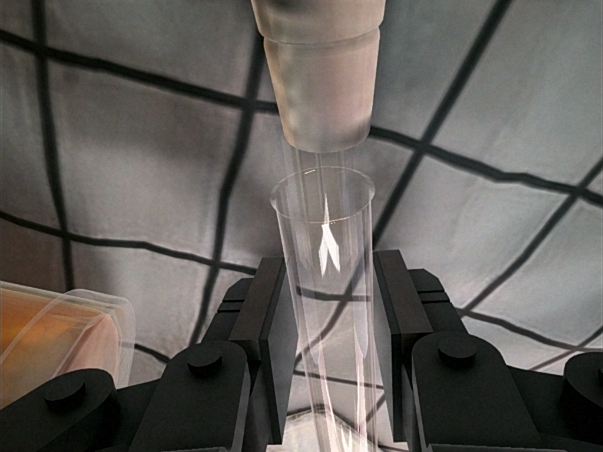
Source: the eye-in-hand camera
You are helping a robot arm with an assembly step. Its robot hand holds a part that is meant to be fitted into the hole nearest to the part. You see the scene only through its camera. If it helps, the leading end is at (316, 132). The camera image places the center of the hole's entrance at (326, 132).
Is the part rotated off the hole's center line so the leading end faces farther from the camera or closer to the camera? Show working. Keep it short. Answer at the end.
Leading end at (316, 132)
50 mm back along its center line: (335, 320)
If it were straight, that would be at (330, 307)
The difference has a component of 13.6 px closer to the camera
At about 3.16 px/mm, that's 13.6 / 3.16 = 4.3 mm
Its back end leans asin(4.3 / 50) = 5° that way, so its leading end points farther from the camera
Answer: farther
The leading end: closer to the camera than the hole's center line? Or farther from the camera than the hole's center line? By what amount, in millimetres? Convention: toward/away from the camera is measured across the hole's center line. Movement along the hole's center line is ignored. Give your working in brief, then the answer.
Leading end at (316, 132), hole at (326, 132)
Gap along the axis ≈ 1.4 mm
Pushed straight in, it lands at (315, 125)
Its miss has a component of 7.9 px farther from the camera
Scale that way ≈ 2.64 px/mm
Offset = 7.9 / 2.64 = 3.0 mm
Answer: farther, 3.0 mm
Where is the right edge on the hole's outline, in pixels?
(365, 128)
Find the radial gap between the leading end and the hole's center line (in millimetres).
3.6 mm
